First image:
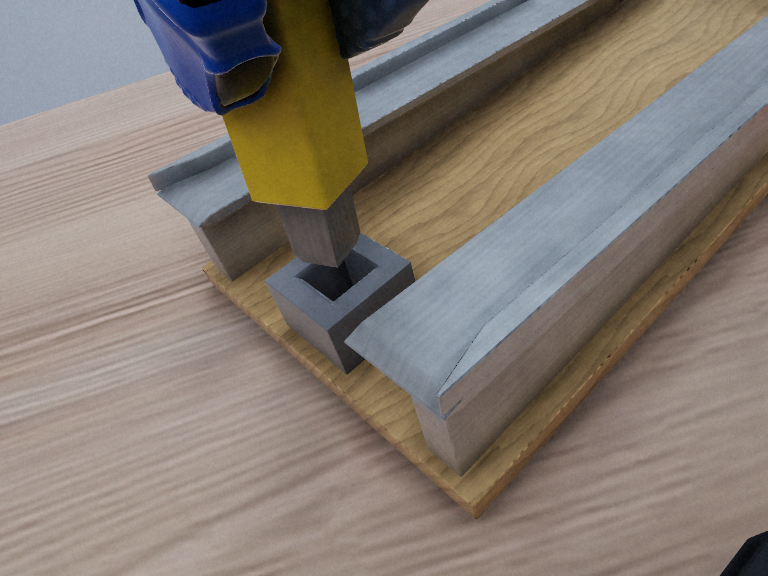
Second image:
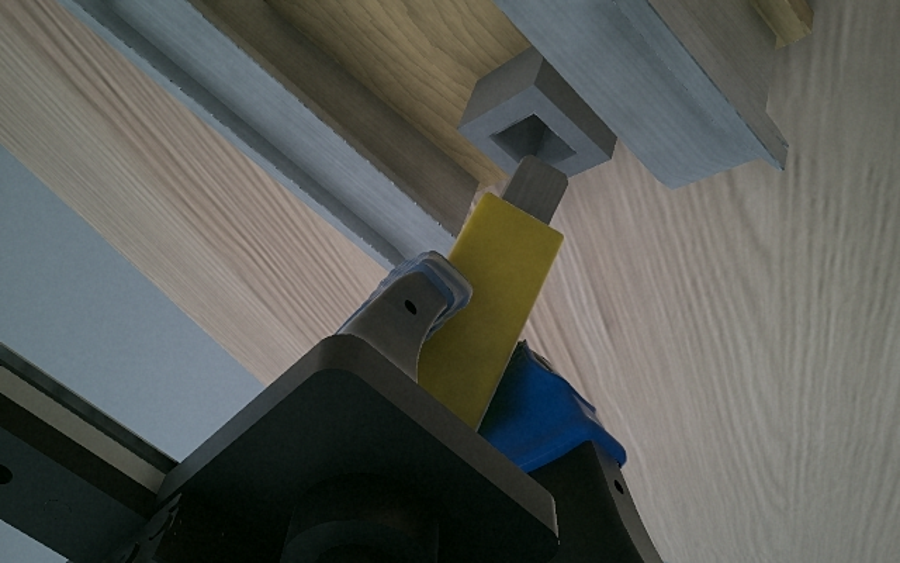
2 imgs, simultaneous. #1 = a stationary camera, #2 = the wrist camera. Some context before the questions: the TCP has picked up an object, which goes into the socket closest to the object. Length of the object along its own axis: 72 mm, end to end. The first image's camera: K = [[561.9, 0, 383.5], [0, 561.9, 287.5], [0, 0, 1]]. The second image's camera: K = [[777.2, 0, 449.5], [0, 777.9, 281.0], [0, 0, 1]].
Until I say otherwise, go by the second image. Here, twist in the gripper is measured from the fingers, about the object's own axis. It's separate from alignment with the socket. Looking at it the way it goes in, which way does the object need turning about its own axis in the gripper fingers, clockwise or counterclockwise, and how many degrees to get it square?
22° clockwise

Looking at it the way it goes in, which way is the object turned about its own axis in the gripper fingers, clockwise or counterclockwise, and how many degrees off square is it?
22° counterclockwise

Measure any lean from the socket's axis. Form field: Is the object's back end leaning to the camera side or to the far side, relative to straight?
The back end leans 2° to the camera side.

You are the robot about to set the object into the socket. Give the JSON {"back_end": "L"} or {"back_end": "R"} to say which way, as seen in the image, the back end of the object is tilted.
{"back_end": "L"}

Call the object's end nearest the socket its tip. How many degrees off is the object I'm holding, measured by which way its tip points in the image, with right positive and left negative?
7°

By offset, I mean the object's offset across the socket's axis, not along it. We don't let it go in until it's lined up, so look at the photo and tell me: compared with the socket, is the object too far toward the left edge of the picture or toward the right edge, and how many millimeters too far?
Toward the right edge, 4.4 mm

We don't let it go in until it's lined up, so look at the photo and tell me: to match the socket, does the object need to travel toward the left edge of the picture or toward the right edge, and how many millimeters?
Toward the left edge, 4.4 mm

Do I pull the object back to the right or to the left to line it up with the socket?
left

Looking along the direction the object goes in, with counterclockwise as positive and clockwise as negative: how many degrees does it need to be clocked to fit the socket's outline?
-24°

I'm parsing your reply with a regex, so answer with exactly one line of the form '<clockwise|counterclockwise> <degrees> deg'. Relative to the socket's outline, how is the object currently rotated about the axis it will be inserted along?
counterclockwise 24 deg

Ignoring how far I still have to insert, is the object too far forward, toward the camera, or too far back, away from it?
It's too far forward.

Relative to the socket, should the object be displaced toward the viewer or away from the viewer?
Away from the viewer
